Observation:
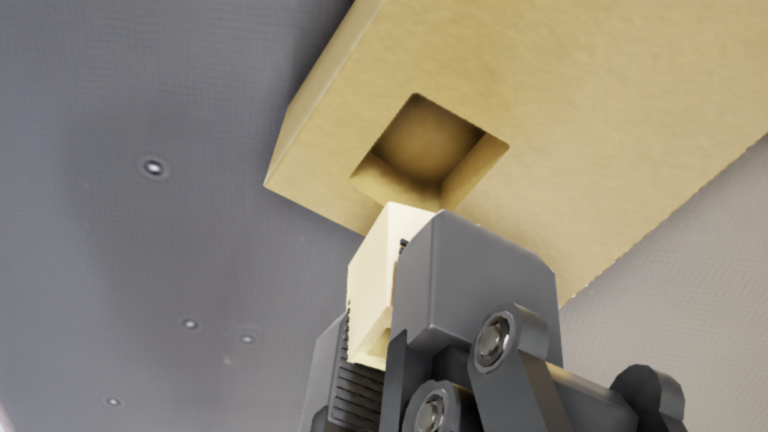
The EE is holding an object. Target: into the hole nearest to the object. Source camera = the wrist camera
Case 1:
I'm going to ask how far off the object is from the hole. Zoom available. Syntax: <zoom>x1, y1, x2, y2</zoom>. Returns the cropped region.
<zoom>140, 0, 560, 420</zoom>
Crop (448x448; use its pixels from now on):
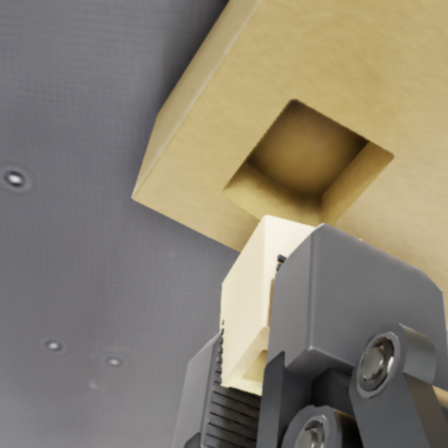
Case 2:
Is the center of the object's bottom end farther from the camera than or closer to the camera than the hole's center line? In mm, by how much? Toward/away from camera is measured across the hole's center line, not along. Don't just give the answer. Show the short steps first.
Leading end at (289, 264), hole at (302, 178)
Gap along the axis ≈ 7.1 mm
Pushed straight in, it lands at (292, 228)
Its miss has a component of 50.8 px farther from the camera
Scale that way ≈ 5.87 px/mm
Offset = 50.8 / 5.87 = 8.7 mm
=> Farther, 8.7 mm
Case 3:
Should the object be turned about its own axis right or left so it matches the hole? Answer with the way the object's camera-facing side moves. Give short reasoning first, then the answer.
Across its leading end, its midline runs from (240, 252) to (335, 276)
Matched to the hole, that would run from (244, 248) to (331, 280)
So it's rolled about 9° left
=> Right
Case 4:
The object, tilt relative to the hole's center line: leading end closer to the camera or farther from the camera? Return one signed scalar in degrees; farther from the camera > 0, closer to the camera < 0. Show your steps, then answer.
If it were straight, the object would be seen about 44° from end-on
It's seen about 53° from end-on
Its back end leans 53 - 44 = 9° farther from the camera, so its leading end points closer to the camera
=> -9
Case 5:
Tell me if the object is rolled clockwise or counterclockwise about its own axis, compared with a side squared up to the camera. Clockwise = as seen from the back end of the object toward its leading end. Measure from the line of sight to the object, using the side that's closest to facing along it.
Clockwise
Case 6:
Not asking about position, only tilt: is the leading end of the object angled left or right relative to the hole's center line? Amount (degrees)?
Left, 5°
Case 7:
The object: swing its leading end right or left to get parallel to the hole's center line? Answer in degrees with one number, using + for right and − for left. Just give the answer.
+5
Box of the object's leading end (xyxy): [219, 214, 364, 308]
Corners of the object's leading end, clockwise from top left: (264, 214), (364, 240), (310, 308), (219, 287)
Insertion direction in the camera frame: [0.09, -0.66, 0.74]
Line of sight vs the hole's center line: 38°
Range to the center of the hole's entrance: 11.1 cm
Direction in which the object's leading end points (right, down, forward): [0.01, -0.77, 0.63]
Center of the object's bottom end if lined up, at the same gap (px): (299, 214)
